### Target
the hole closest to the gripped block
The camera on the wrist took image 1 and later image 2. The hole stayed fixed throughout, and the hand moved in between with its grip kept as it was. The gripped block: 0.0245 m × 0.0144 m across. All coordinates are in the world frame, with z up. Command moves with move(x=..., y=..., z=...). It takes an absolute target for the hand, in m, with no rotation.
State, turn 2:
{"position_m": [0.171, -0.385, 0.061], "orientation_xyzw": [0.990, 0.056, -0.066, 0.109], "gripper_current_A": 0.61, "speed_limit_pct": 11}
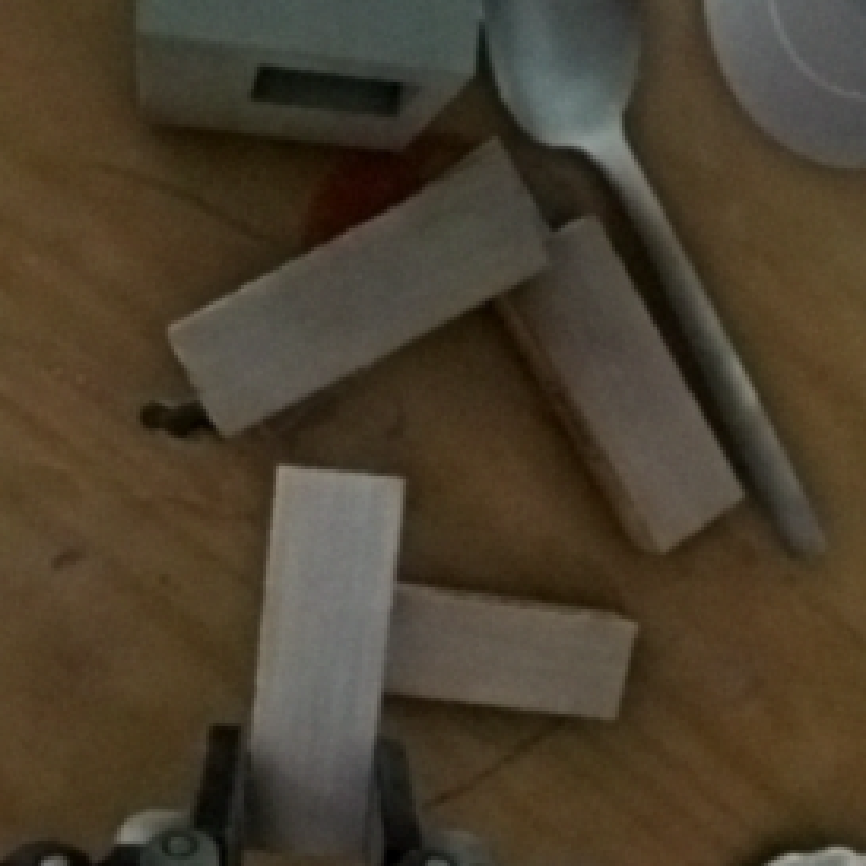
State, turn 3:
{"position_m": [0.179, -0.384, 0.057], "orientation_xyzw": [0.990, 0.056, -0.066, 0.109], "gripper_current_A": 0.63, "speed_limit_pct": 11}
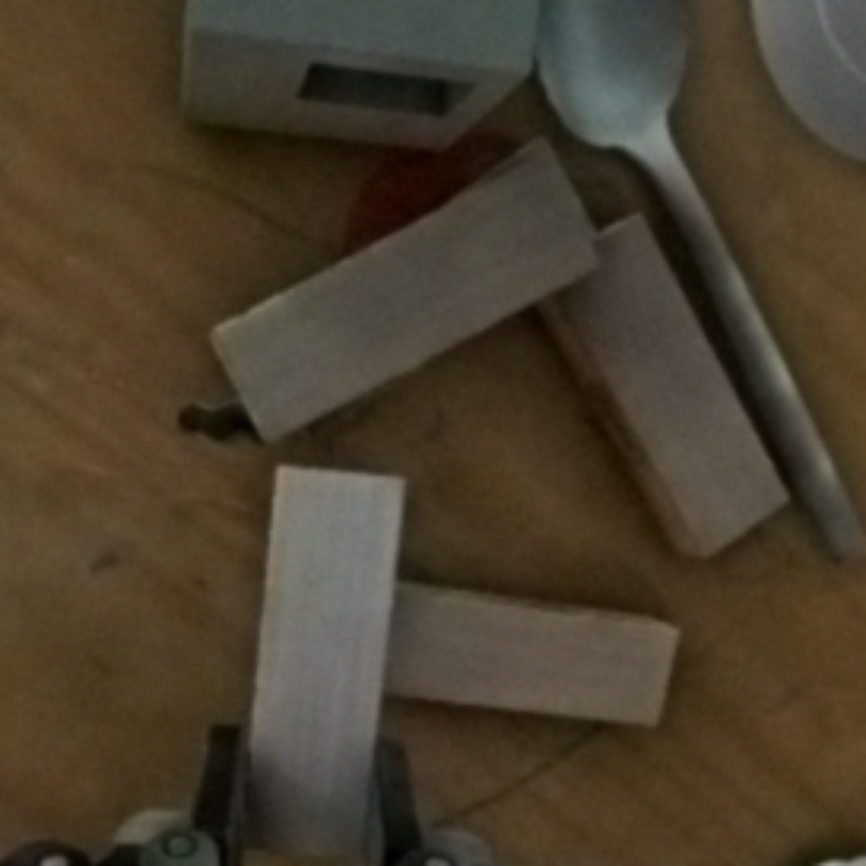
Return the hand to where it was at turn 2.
move(x=0.171, y=-0.385, z=0.061)
